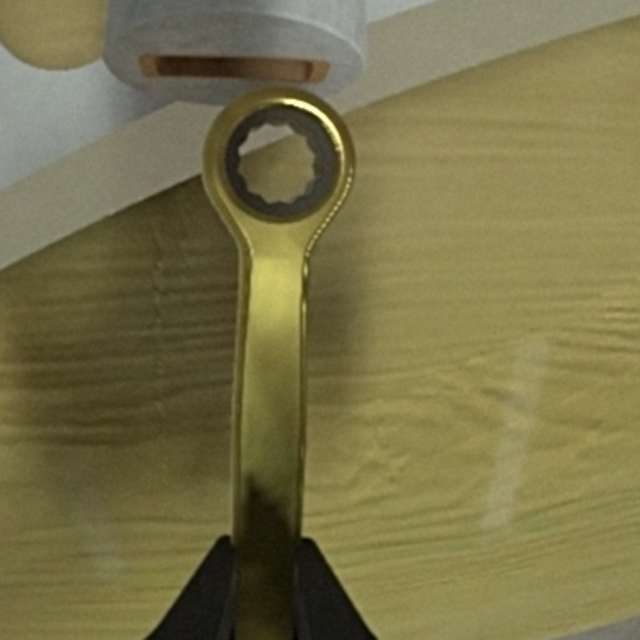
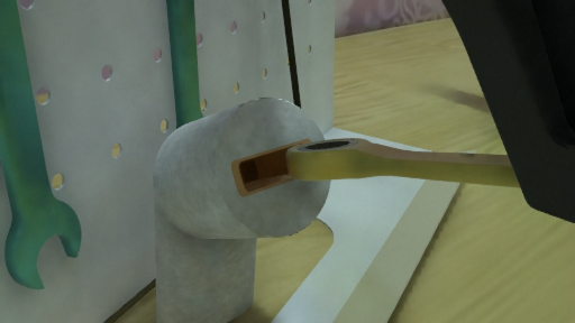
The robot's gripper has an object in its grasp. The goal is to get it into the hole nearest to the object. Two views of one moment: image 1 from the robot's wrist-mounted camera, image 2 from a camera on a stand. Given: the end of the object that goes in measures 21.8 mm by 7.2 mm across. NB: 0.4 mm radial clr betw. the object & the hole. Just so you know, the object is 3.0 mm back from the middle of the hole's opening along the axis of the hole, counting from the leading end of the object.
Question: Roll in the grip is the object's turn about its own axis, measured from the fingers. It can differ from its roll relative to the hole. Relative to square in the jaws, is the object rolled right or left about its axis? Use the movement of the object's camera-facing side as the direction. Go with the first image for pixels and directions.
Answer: Right
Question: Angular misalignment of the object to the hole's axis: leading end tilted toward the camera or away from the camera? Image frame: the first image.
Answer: Toward
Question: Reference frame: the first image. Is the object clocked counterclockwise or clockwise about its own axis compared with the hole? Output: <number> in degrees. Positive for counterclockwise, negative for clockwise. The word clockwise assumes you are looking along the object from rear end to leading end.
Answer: -3
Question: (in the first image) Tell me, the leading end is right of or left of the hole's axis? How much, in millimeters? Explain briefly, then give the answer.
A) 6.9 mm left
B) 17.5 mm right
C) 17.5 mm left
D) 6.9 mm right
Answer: Leading end at [280, 88], hole at [233, 67]
Gap along the axis ≈ 3.0 mm
Pushed straight in, it lands at [281, 68]
Its miss has a component of 47.9 px right
Scale that way ≈ 6.97 px/mm
Offset = 47.9 / 6.97 = 6.9 mm
So: D
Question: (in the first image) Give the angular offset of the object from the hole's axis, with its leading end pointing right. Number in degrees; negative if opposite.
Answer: 0
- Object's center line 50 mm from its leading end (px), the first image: [269, 426]
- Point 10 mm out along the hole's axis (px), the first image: [230, 132]
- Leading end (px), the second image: [302, 156]
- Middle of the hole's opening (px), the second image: [276, 166]
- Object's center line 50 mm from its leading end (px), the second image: [453, 166]
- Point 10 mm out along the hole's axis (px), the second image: [298, 162]
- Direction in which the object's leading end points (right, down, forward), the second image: [-0.60, -0.05, 0.80]
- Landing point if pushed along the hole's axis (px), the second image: [296, 158]
